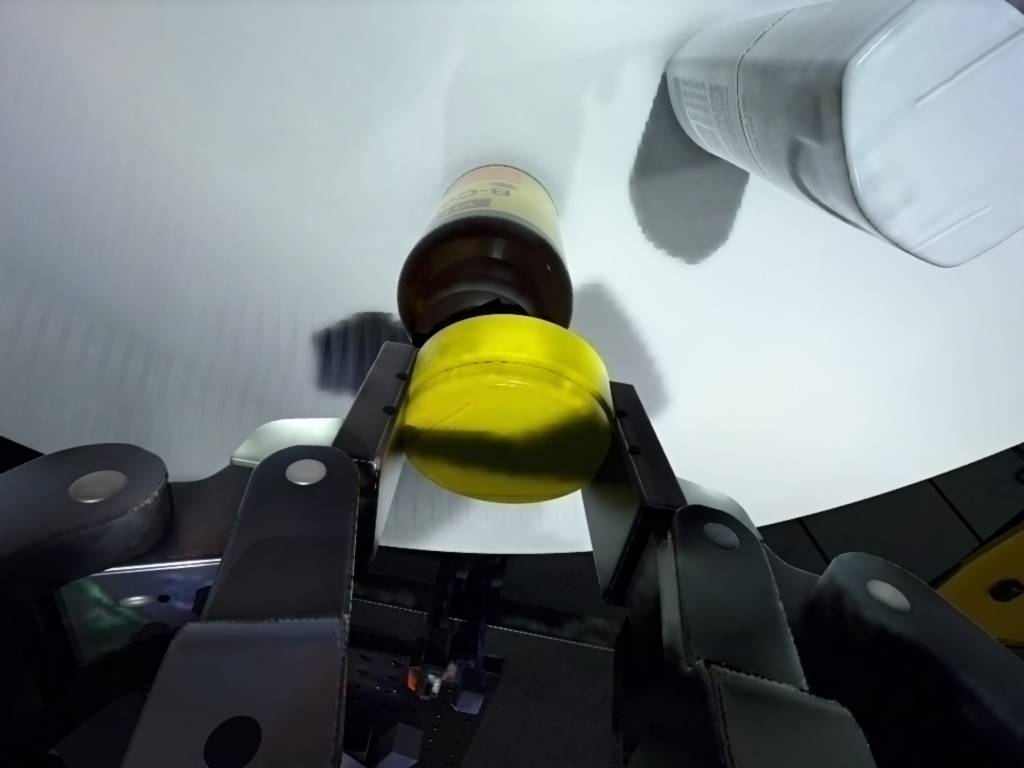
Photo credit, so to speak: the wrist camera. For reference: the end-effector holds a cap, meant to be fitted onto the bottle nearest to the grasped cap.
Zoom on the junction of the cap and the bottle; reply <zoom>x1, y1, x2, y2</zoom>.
<zoom>280, 160, 660, 540</zoom>
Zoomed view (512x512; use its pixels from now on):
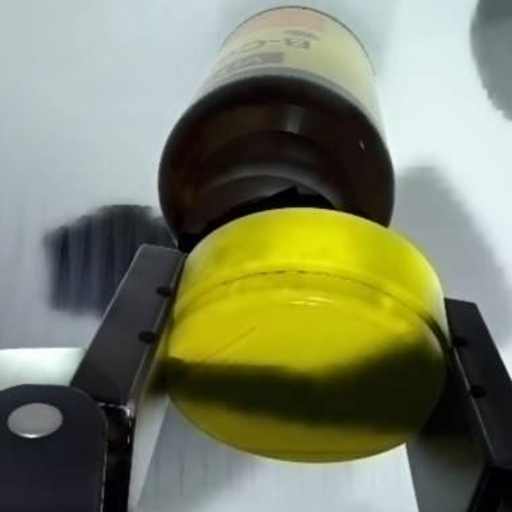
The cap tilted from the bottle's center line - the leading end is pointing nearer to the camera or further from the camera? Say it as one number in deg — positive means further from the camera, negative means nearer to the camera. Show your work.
Leading end at (309, 311)
10 mm back along its center line: (304, 364)
If it were straight, that would be at (307, 352)
The difference has a component of 13.9 px further from the camera
At about 5.71 px/mm, that's 13.9 / 5.71 = 2.4 mm
Its tail end leans asin(2.4 / 10) = 14° that way, so its leading end points nearer to the camera
Final answer: -14
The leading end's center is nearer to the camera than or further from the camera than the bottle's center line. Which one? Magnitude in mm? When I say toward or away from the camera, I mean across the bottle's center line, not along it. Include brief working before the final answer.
Leading end at (309, 311), bottle at (266, 258)
Gap along the axis ≈ 19.4 mm
Pushed straight on, it lands at (312, 249)
Its miss has a component of 14.3 px nearer to the camera
Scale that way ≈ 4.99 px/mm
Offset = 14.3 / 4.99 = 2.9 mm
Final answer: nearer, 2.9 mm
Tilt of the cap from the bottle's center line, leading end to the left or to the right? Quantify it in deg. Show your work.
Leading end at (309, 311)
10 mm back along its center line: (304, 364)
If it were straight, that would be at (307, 352)
The difference has a component of 1.5 px to the left
At about 7.22 px/mm, that's 1.5 / 7.22 = 0.2 mm
Its tail end leans asin(0.2 / 10) = 1° that way, so its leading end points to the right
Final answer: right, 1°
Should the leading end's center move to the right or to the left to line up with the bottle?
left
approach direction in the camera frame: [0.02, -0.55, 0.84]
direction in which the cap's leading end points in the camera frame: [0.07, -0.73, 0.68]
